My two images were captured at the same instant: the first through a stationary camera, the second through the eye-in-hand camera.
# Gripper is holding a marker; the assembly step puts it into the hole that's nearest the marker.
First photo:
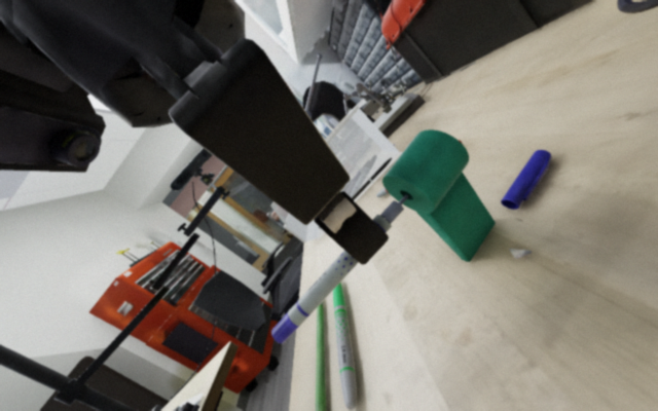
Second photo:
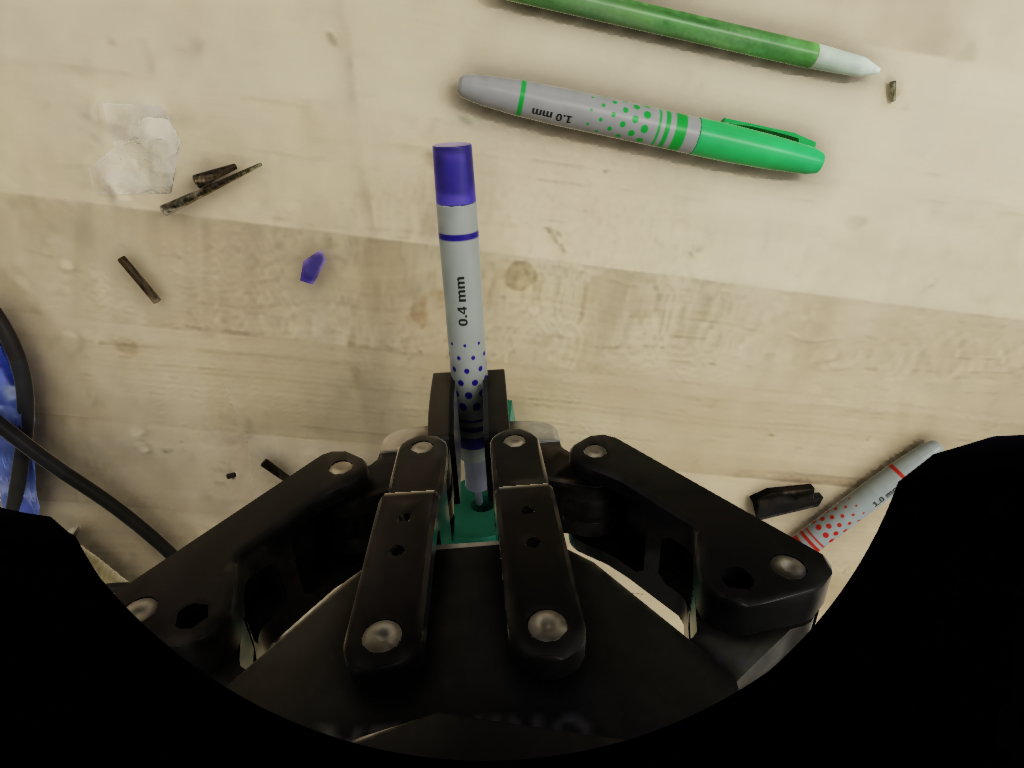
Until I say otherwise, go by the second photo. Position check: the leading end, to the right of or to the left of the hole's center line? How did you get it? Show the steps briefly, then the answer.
Leading end at (479, 504), hole at (483, 503)
Gap along the axis ≈ 0.0 mm
Pushed straight in, it lands at (479, 504)
Its miss has a component of 4.7 px left
Scale that way ≈ 3.01 px/mm
Offset = 4.7 / 3.01 = 1.6 mm
Final answer: left

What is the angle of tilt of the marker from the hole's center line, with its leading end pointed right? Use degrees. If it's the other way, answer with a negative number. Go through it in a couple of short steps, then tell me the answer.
Leading end at (479, 504)
50 mm back along its center line: (469, 370)
If it were straight, that would be at (449, 369)
The difference has a component of 18.7 px right
At about 3.37 px/mm, that's 18.7 / 3.37 = 5.5 mm
Its rear end leans asin(5.5 / 50) = 6° that way, so its leading end points left
Final answer: -6

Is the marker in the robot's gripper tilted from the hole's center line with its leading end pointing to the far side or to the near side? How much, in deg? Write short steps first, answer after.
Leading end at (479, 504)
50 mm back along its center line: (469, 370)
If it were straight, that would be at (449, 369)
The difference has a component of 3.9 px to the near side
At about 1.33 px/mm, that's 3.9 / 1.33 = 2.9 mm
Its rear end leans asin(2.9 / 50) = 3° that way, so its leading end points to the far side
Final answer: 3° to the far side
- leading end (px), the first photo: (407, 195)
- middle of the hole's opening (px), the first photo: (406, 195)
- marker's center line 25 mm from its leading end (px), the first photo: (379, 225)
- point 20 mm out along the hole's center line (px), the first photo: (387, 220)
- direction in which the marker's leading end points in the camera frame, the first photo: [0.68, -0.73, 0.04]
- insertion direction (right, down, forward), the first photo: [0.62, -0.77, 0.14]
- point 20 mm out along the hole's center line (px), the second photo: (473, 453)
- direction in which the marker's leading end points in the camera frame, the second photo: [0.03, 0.88, 0.47]
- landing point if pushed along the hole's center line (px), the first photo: (407, 195)
